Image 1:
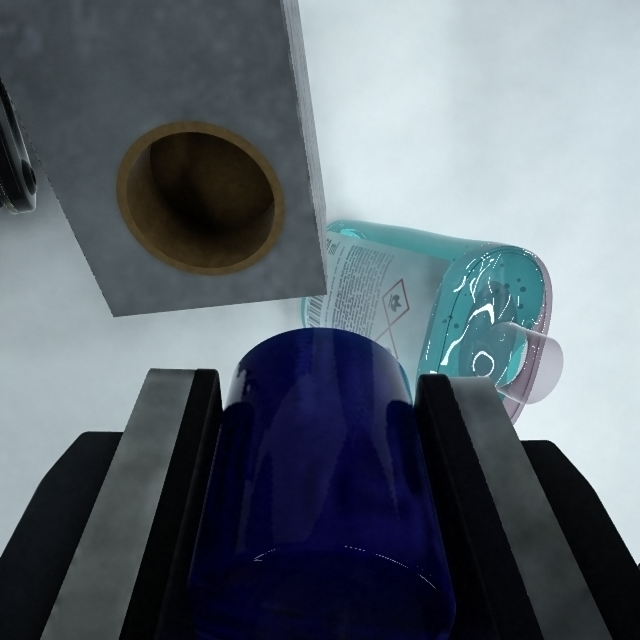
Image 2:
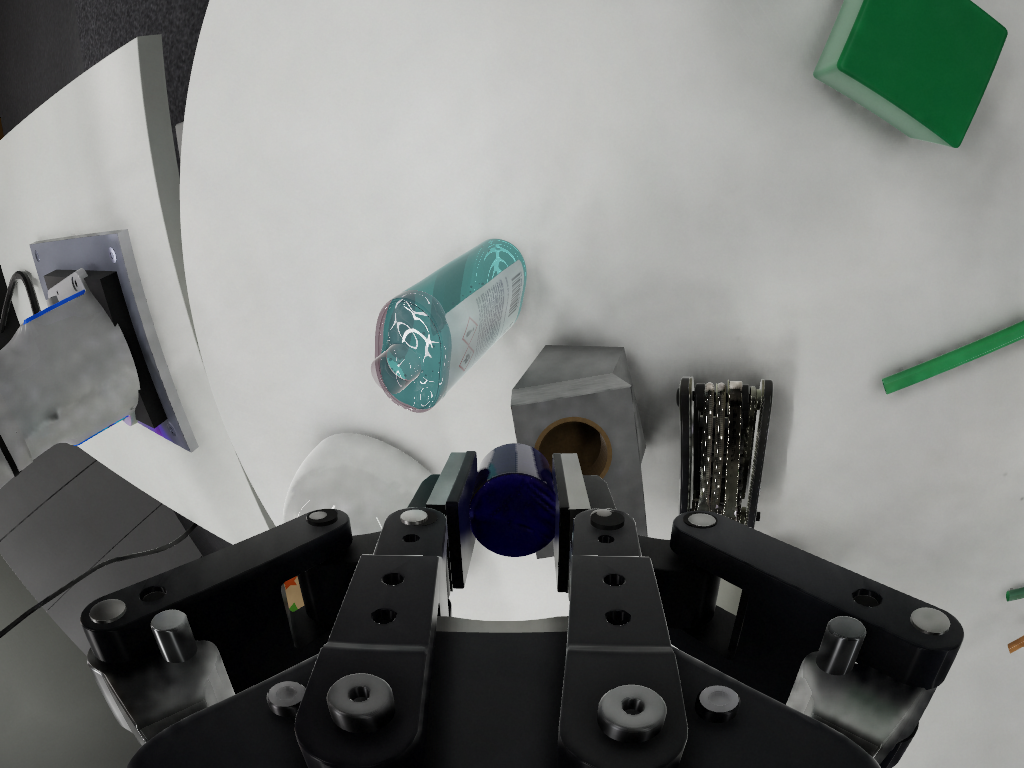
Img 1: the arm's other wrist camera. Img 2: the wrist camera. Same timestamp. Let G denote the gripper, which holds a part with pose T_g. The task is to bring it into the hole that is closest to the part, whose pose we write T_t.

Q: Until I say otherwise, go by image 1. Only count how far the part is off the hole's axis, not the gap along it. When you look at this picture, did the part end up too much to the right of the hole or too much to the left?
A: right
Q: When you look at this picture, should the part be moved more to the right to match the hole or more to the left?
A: left
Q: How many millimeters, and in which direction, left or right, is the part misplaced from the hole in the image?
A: 21.9 mm, right
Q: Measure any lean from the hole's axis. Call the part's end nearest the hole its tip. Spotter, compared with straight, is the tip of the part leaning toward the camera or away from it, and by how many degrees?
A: Away from the camera, 2°
